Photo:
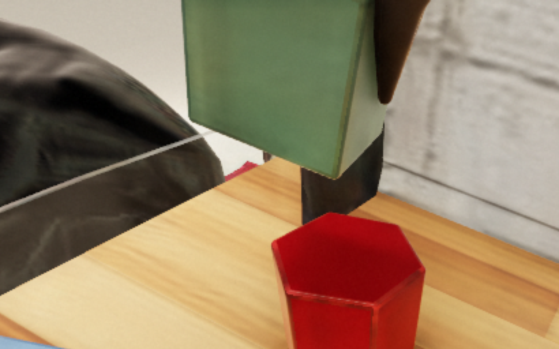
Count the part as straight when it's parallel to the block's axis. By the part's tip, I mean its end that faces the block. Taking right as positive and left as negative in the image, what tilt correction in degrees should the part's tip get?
10°
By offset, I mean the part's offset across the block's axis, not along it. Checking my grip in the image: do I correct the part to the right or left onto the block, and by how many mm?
Right, 10.6 mm
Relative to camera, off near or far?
Near
